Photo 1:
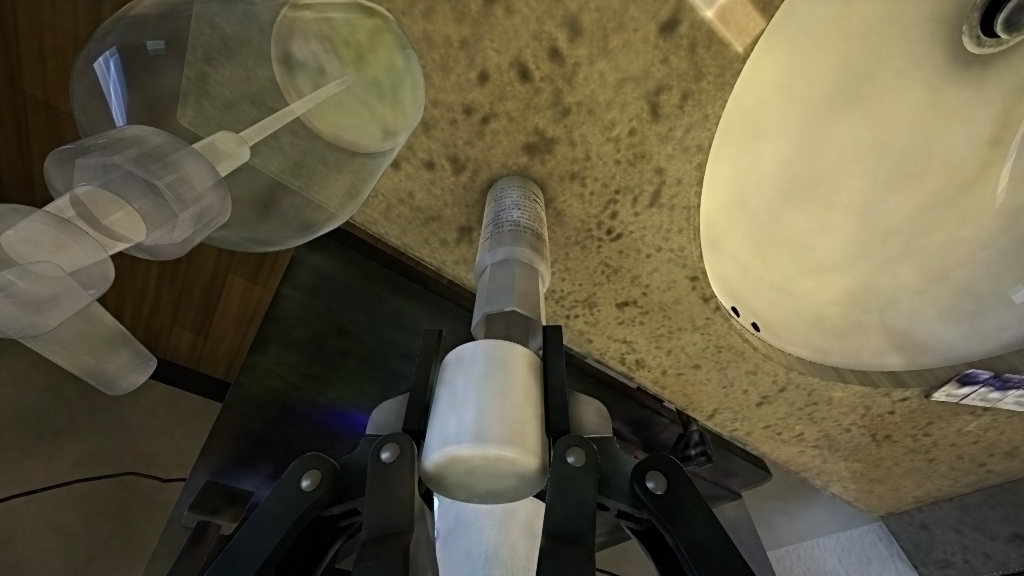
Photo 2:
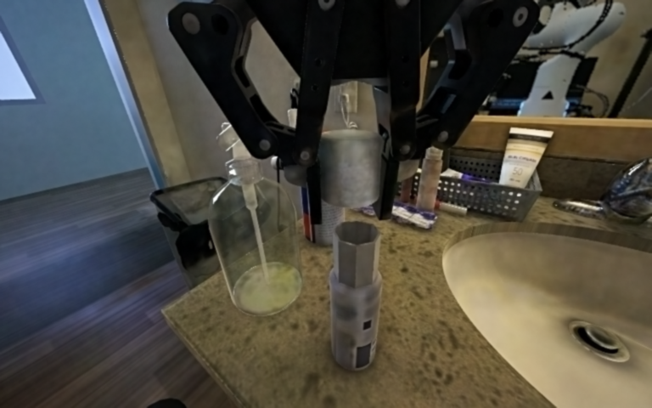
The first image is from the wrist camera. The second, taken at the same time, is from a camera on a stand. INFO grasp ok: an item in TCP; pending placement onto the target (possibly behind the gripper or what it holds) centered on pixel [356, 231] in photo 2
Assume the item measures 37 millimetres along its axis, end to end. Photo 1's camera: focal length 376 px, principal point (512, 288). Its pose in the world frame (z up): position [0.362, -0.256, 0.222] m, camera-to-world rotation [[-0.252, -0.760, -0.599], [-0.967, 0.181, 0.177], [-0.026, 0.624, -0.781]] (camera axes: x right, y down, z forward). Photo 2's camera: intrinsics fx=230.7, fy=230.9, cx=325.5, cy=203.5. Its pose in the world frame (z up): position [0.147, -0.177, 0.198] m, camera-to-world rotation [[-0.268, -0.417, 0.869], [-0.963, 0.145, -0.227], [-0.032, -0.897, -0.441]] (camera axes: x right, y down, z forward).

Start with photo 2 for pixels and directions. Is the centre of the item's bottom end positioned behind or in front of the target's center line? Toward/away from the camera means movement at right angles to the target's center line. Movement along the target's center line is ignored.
Behind

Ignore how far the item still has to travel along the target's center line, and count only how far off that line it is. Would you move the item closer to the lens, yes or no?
Yes
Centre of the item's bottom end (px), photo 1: (493, 370)
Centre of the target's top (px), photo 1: (509, 335)
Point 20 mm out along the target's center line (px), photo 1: (507, 376)
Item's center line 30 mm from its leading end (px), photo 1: (488, 458)
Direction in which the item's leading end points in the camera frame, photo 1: [0.01, -0.64, 0.77]
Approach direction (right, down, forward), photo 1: [0.03, -0.62, 0.78]
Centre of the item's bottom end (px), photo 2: (348, 196)
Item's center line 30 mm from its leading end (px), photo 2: (350, 146)
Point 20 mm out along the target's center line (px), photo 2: (357, 203)
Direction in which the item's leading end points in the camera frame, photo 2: [0.02, 0.89, 0.45]
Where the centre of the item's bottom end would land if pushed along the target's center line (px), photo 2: (348, 227)
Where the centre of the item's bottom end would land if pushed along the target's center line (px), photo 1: (497, 325)
